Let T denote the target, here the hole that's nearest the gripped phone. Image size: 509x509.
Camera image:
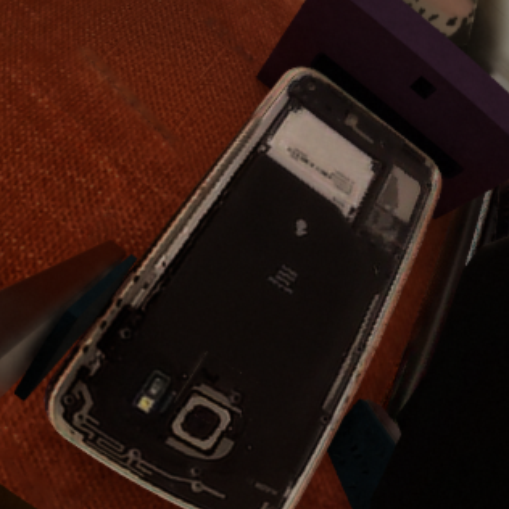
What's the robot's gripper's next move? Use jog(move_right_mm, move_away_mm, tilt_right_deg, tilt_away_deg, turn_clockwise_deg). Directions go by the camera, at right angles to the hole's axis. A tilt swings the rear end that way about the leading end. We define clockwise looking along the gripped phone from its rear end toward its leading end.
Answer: jog(5.3, 1.9, -1, -3, 0)
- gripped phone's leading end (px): (371, 119)
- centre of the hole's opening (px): (388, 118)
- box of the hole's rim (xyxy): [307, 50, 465, 180]
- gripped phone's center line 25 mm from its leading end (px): (344, 168)
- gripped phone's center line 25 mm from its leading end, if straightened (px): (344, 165)
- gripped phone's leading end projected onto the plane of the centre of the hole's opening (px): (378, 108)
